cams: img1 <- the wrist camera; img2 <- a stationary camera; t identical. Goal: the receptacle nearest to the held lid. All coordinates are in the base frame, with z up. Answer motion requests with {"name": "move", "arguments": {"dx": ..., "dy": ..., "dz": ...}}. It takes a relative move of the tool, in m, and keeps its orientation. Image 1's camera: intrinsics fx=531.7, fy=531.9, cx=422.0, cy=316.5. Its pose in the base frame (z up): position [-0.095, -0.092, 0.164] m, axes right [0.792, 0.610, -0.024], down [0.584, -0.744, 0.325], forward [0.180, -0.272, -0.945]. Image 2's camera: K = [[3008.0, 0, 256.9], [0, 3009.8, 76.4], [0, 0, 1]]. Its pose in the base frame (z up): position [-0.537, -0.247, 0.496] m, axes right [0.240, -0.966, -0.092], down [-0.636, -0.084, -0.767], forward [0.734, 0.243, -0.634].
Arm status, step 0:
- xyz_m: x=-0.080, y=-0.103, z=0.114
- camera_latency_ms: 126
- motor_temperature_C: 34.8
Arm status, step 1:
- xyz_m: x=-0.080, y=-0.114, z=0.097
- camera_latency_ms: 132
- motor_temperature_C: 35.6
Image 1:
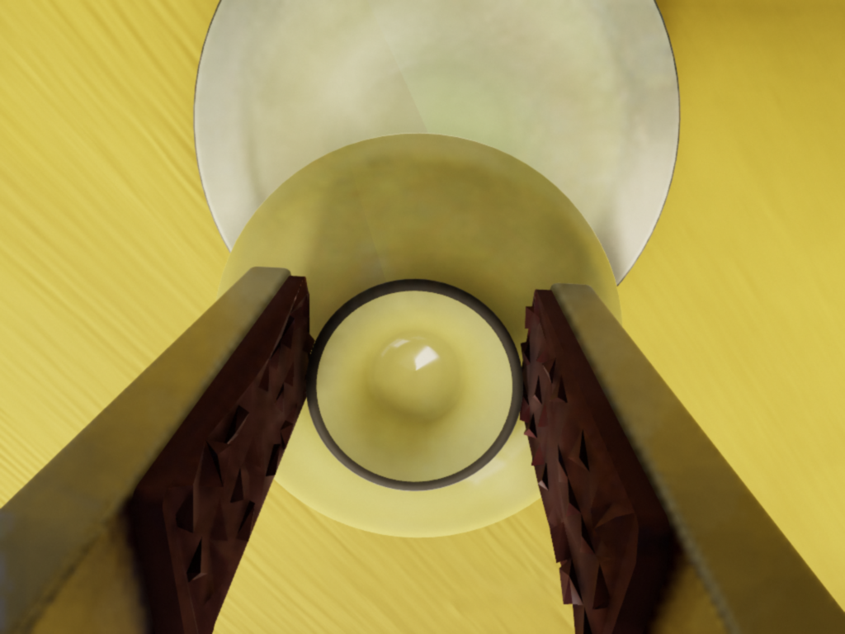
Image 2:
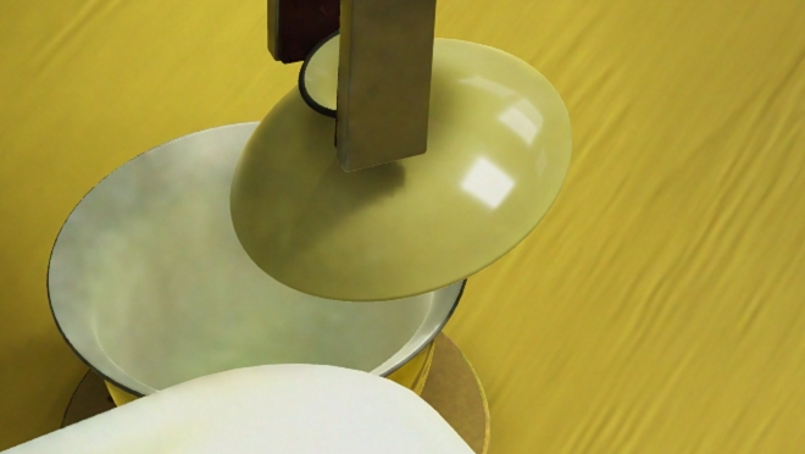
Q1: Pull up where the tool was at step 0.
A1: x=-0.080, y=-0.103, z=0.114

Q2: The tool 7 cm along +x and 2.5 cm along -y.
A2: {"name": "move", "arguments": {"dx": 0.070, "dy": -0.025, "dz": 0.000}}

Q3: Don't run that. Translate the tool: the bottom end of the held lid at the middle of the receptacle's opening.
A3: {"name": "move", "arguments": {"dx": -0.018, "dy": 0.028, "dz": -0.013}}
